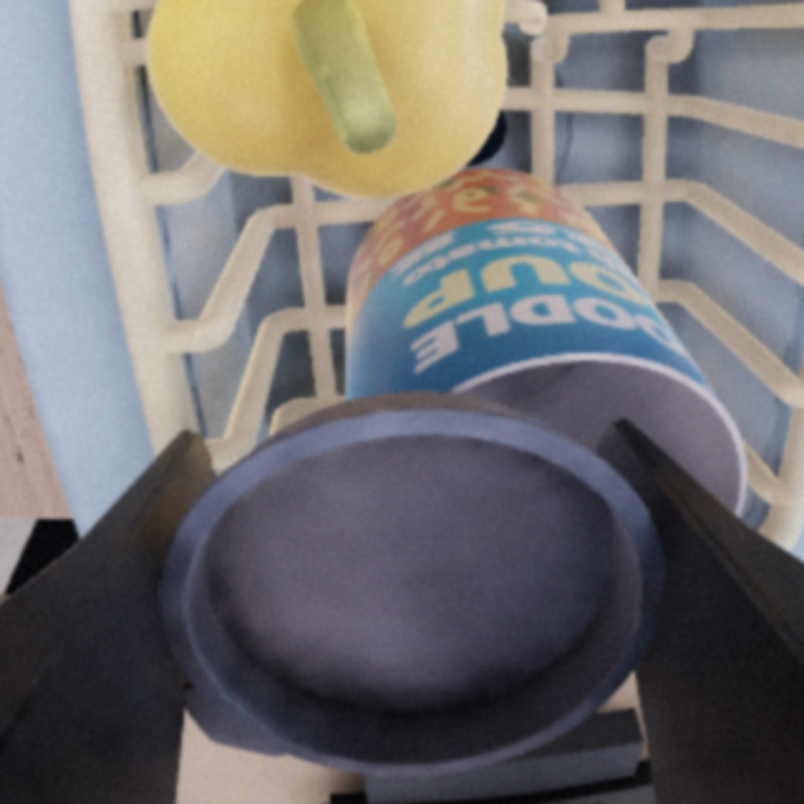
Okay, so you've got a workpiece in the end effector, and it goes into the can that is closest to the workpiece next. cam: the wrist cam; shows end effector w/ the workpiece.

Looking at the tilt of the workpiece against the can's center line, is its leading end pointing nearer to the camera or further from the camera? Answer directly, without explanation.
further
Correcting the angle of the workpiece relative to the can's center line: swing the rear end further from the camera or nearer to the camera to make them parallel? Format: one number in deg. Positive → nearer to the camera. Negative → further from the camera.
-6.1
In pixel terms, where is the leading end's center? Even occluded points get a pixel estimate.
(411, 574)
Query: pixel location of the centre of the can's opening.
(553, 530)
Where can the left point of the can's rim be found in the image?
(355, 568)
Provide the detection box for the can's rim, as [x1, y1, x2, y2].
[352, 360, 738, 655]
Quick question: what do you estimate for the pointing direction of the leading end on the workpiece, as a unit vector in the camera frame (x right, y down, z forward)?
[-0.02, -0.28, 0.96]
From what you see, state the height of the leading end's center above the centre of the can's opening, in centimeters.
0.6 cm
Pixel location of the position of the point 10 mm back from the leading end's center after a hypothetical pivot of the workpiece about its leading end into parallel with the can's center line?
(416, 627)
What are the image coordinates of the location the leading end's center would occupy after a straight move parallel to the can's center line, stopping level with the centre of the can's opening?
(409, 544)
